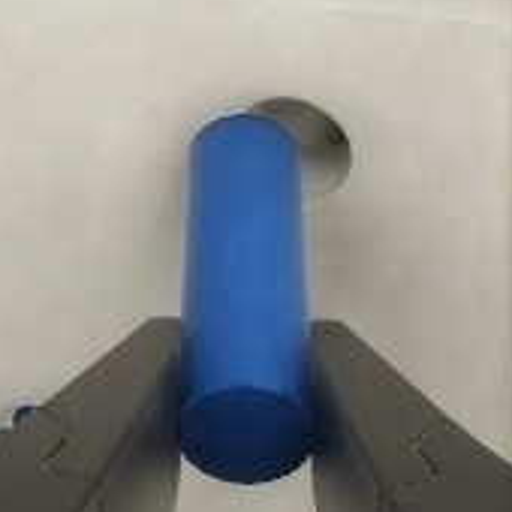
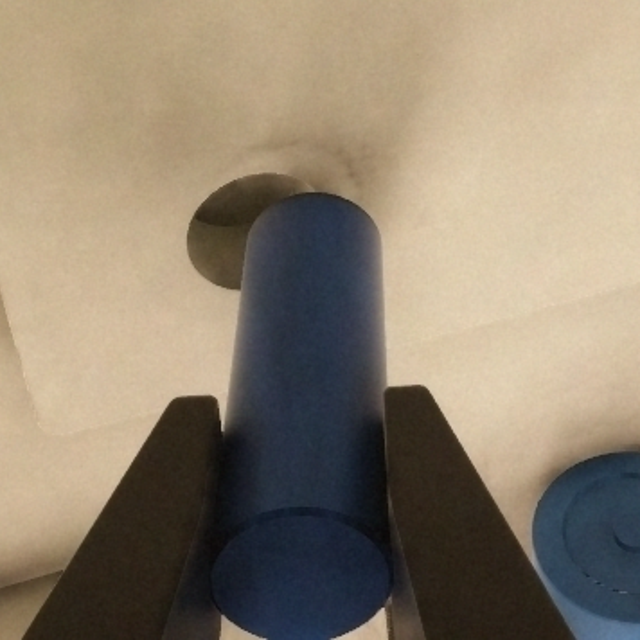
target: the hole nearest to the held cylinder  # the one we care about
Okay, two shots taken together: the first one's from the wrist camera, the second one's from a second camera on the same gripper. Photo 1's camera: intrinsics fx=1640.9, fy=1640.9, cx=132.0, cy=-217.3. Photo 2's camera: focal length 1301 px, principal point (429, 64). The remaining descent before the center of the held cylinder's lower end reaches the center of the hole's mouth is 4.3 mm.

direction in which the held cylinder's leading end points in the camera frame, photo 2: [-0.05, -0.44, 0.89]
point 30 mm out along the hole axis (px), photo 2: (319, 405)
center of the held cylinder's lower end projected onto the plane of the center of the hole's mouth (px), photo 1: (251, 142)
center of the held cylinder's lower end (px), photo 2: (314, 247)
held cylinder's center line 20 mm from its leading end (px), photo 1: (244, 257)
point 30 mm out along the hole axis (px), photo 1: (236, 284)

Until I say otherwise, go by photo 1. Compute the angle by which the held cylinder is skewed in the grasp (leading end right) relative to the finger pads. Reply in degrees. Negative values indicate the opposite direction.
-1
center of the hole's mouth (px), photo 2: (258, 233)
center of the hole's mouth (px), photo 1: (291, 150)
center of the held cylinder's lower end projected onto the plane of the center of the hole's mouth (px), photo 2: (306, 226)

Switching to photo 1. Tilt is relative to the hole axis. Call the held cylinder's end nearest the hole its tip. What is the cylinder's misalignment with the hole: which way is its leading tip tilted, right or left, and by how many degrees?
Left, 15 degrees

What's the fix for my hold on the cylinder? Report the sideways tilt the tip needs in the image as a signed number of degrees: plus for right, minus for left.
15°
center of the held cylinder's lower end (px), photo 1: (243, 159)
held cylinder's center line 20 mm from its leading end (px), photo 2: (310, 356)

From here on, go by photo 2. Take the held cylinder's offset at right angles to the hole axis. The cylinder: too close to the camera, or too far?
Too far

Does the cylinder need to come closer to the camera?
Yes.
